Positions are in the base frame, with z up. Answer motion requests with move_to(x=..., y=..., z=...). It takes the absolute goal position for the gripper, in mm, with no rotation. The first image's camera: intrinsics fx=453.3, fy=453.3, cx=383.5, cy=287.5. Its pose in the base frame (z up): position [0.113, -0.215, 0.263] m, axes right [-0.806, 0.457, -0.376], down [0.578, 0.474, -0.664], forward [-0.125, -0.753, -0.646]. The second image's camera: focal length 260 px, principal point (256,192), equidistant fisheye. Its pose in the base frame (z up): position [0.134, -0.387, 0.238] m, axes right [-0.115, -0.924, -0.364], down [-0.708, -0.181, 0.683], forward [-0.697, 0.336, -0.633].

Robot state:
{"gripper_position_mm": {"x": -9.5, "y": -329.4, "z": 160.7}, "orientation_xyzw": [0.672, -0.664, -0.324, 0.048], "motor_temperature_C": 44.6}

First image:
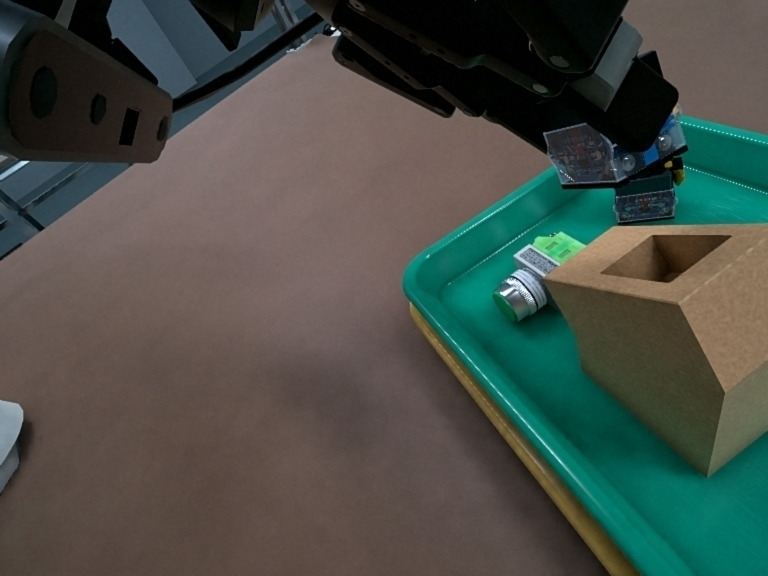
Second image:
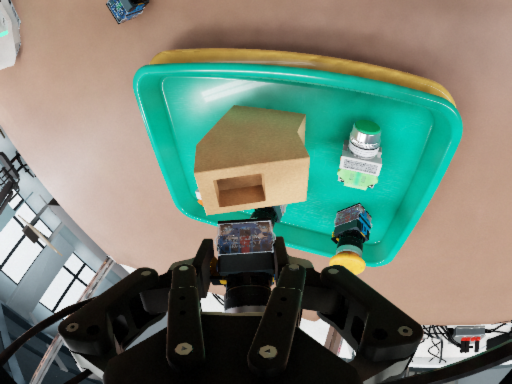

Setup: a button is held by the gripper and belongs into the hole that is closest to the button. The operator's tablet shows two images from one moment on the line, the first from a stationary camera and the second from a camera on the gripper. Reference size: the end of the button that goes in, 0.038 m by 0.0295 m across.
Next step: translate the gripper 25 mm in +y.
move_to(x=-9.5, y=-304.4, z=160.7)
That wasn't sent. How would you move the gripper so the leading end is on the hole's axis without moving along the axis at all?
move_to(x=-8.0, y=-329.5, z=160.6)
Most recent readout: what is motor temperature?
44.6 C
